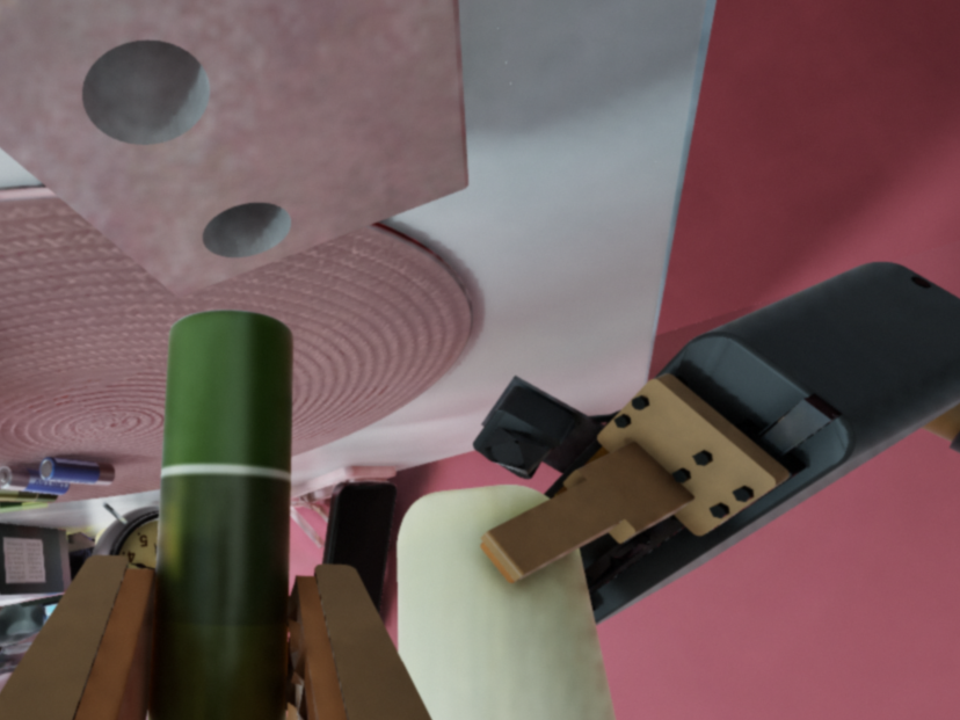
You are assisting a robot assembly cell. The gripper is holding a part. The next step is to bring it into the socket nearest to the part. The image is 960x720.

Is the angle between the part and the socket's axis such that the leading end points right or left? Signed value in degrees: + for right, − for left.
12
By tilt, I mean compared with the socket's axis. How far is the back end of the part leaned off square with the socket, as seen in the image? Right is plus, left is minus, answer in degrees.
-12°
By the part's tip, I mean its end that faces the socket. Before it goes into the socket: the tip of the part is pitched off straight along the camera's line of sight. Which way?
Toward the lens
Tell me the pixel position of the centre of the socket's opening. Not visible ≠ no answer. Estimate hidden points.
(147, 97)
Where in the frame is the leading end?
(232, 319)
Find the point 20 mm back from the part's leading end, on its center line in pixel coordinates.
(225, 493)
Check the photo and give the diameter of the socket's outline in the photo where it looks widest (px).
128 px
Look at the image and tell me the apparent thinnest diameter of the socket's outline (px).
104 px
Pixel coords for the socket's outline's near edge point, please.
(134, 41)
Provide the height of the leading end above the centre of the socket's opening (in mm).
33 mm
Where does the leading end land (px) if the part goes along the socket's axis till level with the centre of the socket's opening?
(188, 91)
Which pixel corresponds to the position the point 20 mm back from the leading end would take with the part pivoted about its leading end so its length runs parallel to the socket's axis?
(264, 488)
